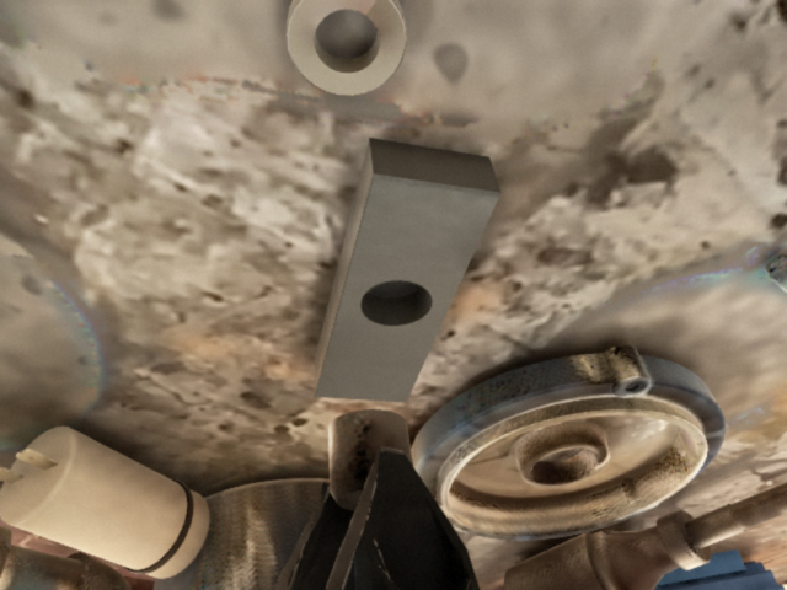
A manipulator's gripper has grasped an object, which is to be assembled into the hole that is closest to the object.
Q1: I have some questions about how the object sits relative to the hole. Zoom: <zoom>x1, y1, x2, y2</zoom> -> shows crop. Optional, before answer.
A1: <zoom>210, 190, 540, 520</zoom>
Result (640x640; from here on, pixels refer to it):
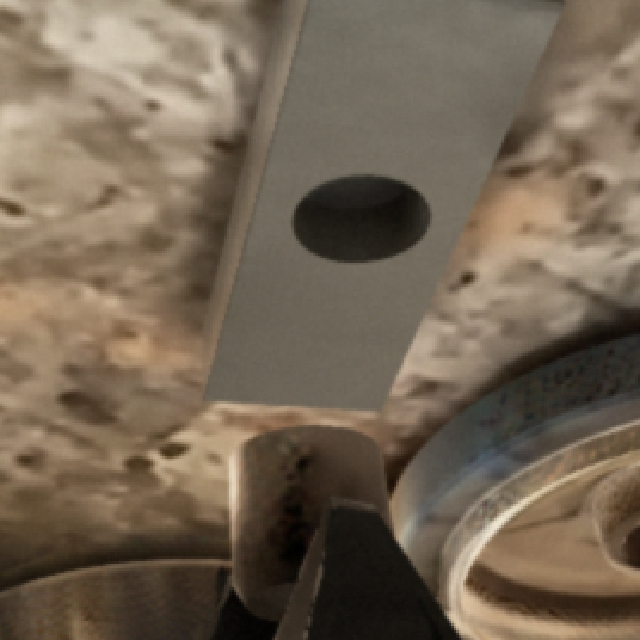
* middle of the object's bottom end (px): (305, 458)
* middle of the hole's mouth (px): (362, 220)
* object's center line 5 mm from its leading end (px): (308, 500)
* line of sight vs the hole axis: 48.2°
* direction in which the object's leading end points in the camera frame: [-0.09, -0.80, 0.60]
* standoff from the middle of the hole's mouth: 34.9 mm
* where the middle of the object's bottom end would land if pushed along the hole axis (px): (290, 227)
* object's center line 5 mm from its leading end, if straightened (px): (308, 498)
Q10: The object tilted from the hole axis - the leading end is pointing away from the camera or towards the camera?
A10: towards
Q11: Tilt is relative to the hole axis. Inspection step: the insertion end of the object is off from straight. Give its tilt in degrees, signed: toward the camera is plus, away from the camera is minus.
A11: 6.2°
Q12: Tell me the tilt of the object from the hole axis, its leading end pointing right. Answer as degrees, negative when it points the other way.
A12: +0.3
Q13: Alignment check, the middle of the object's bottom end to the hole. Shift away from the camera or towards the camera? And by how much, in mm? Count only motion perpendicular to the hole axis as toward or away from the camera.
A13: 0.0 mm
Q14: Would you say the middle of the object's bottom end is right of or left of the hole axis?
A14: left
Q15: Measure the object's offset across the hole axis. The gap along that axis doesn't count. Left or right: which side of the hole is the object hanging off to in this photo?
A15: left
